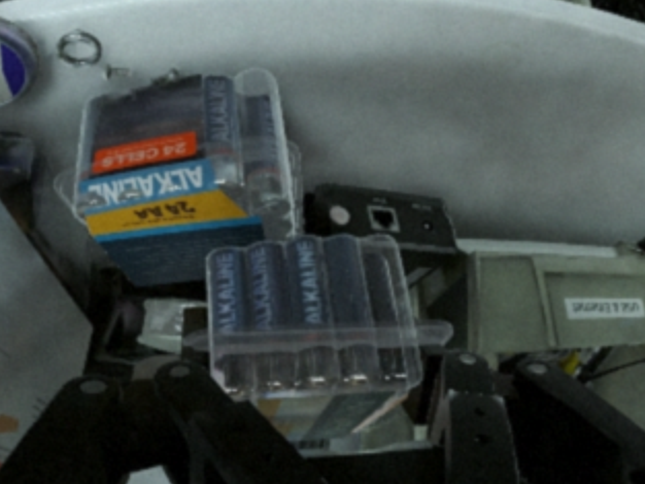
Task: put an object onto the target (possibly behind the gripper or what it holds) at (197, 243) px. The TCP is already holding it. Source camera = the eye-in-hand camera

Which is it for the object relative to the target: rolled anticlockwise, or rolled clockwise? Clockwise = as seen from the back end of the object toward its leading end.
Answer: Clockwise
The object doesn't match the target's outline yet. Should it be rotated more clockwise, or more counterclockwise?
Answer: It should be rotated more counterclockwise.
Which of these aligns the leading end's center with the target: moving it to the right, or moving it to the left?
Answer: Left
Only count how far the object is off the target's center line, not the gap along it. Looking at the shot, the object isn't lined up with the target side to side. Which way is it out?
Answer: Right
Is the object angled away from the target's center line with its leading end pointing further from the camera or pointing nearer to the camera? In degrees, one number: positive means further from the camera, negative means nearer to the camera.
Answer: 5
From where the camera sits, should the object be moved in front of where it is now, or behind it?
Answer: behind
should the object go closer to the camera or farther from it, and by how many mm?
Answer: farther from the camera, 15 mm
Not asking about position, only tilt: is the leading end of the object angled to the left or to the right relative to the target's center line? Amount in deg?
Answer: Right, 1°
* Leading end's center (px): [292, 287]
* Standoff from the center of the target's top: 27 mm
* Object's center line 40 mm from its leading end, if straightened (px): [304, 409]
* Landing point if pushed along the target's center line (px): [284, 216]
